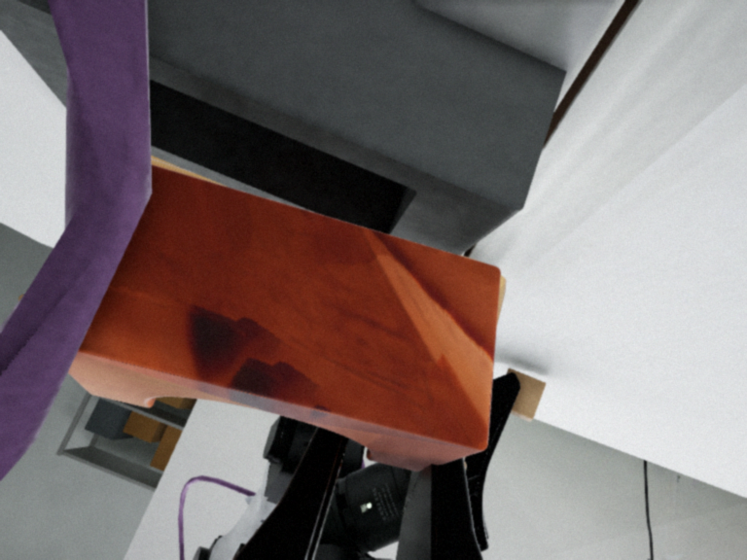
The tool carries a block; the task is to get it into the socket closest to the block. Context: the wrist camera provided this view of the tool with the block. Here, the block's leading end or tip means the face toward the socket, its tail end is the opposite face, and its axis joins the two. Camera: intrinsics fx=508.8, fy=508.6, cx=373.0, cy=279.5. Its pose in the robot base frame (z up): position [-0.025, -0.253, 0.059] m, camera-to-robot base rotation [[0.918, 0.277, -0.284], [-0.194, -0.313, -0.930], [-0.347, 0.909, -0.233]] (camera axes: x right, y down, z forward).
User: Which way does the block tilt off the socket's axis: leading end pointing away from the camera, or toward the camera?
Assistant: Away

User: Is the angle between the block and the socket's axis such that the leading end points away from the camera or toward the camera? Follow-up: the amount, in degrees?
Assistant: Away, 16 deg

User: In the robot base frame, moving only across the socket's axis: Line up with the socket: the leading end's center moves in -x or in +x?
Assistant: -x

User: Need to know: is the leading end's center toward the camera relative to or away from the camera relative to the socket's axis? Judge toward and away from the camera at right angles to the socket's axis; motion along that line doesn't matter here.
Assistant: Toward

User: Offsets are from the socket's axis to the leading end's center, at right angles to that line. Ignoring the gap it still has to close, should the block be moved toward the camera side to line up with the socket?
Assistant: No

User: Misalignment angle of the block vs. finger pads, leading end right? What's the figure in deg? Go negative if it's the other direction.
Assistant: -1

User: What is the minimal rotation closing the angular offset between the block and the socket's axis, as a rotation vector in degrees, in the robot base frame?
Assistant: [12, -12, 0]

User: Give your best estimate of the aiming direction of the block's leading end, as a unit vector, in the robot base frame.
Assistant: [-0.21, -0.21, -0.96]

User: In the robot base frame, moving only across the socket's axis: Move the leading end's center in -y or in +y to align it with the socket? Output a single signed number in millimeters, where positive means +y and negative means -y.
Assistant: 3.5

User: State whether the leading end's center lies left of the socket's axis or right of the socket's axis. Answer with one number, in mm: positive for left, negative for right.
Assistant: -17.1

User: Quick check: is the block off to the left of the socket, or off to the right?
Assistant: It's off to the right.

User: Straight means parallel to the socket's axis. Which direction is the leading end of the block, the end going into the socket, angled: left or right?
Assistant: left

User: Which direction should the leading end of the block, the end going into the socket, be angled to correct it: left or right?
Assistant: right

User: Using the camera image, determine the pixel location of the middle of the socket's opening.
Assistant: (250, 158)

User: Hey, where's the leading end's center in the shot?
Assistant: (311, 258)

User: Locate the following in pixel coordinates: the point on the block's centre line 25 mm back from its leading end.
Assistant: (272, 393)

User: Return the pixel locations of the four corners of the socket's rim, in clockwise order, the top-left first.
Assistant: (57, 40), (418, 191), (385, 241), (122, 133)

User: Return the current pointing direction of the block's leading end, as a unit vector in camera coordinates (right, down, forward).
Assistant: [0.18, -0.86, 0.47]

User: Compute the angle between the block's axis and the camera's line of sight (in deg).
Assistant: 61 deg

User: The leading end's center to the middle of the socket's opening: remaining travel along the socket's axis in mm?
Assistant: 14.2 mm

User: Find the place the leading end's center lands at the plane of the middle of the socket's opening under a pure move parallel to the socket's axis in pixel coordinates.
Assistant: (340, 189)

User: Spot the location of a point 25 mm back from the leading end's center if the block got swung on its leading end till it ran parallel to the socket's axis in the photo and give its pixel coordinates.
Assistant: (255, 392)
